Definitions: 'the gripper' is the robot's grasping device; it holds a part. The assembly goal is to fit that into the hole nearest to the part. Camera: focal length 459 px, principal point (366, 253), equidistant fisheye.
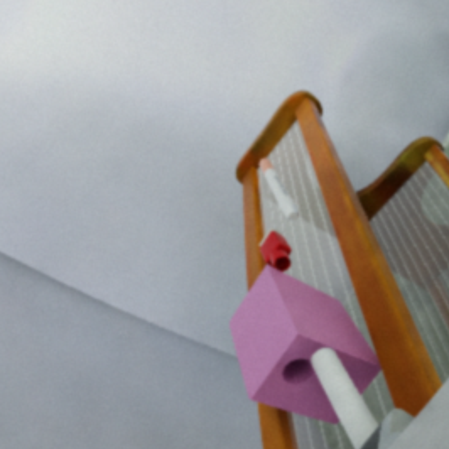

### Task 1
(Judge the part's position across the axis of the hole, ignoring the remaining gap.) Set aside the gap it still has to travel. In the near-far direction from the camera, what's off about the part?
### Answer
It's too near the camera.
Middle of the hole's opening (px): (298, 371)
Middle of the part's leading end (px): (323, 358)
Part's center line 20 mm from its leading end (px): (343, 394)
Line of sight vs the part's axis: 43 degrees
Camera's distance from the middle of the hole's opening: 17.7 cm
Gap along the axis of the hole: 6.8 mm
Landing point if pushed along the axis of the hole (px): (317, 347)
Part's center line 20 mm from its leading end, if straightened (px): (342, 394)
